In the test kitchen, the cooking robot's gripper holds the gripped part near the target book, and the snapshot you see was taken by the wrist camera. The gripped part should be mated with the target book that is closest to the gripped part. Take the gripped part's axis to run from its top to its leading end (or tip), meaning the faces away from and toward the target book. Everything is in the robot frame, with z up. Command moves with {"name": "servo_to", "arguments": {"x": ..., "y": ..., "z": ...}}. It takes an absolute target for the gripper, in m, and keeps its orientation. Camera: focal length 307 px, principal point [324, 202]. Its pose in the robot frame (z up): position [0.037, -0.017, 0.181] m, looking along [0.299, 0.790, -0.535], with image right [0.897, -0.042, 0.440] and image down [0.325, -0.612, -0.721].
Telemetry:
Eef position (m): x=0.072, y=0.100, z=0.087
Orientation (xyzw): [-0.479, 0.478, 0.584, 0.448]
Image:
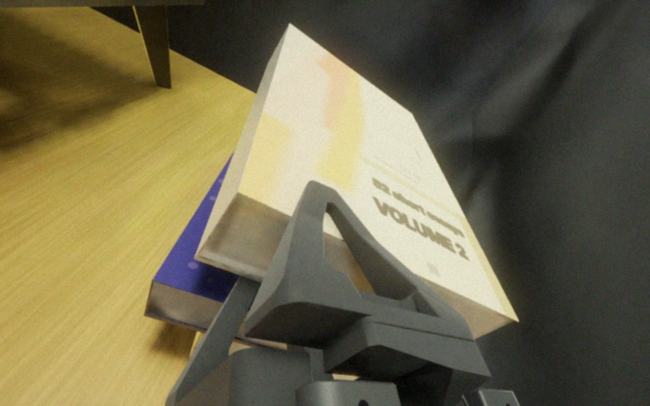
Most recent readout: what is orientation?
[-0.479, 0.478, 0.584, 0.448]

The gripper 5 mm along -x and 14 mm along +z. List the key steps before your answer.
Now at x=0.072, y=0.100, z=0.087
Move by x=-0.005, y=0.000, z=0.014
x: 0.072 - 0.005 = 0.067
y: 0.100 + 0.000 = 0.100
z: 0.087 + 0.014 = 0.101
Answer: {"name": "servo_to", "arguments": {"x": 0.067, "y": 0.100, "z": 0.101}}
